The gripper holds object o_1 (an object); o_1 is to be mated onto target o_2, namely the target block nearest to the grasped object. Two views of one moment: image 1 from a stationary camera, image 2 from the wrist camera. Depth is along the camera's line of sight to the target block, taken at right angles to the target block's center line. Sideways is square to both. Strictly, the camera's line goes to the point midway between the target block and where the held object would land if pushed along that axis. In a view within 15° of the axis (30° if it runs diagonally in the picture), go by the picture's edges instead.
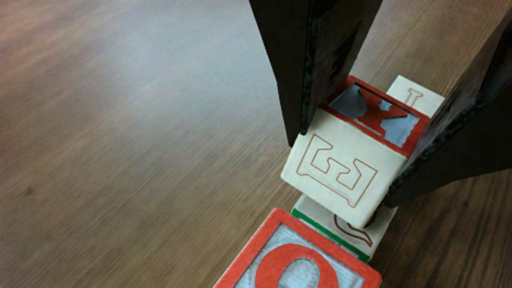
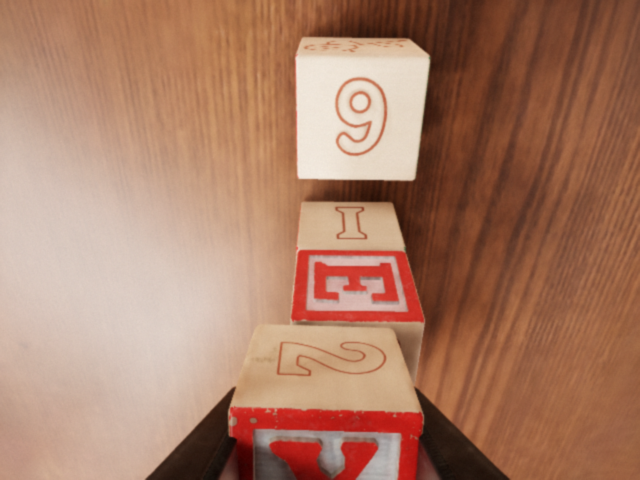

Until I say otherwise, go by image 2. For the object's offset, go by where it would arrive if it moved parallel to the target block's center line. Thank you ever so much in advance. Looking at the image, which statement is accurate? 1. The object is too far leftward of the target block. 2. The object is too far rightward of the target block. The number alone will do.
1
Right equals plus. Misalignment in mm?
-7.4 mm
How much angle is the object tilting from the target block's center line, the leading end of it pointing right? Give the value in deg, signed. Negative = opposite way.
-1.2
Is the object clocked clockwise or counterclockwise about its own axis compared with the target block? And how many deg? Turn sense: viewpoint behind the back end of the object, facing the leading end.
1.4° clockwise
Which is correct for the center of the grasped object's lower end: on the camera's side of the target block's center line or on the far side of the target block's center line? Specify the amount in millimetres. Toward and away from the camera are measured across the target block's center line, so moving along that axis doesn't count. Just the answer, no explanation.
0.4 mm to the camera's side
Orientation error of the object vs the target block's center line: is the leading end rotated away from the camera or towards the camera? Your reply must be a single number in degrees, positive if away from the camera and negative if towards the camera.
16.0
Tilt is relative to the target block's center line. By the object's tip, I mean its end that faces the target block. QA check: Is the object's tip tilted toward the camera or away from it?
The tip is tilted 16.0° away from the camera.
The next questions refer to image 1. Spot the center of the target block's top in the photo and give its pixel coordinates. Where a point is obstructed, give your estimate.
[350, 199]
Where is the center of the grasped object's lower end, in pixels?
[335, 181]
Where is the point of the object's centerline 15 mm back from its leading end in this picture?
[354, 148]
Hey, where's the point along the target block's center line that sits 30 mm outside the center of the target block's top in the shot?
[382, 147]
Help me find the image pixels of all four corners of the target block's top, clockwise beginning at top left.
[333, 150], [405, 193], [371, 258], [292, 207]
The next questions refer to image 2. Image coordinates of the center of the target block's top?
[354, 371]
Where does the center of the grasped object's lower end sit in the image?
[322, 386]
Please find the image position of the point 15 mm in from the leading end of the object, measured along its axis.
[323, 430]
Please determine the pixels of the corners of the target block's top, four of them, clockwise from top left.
[289, 320], [426, 321], [411, 416], [292, 414]
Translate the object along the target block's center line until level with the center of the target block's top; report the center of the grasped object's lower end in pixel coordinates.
[322, 370]
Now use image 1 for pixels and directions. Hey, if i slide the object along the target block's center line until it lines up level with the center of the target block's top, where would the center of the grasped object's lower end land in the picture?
[332, 188]
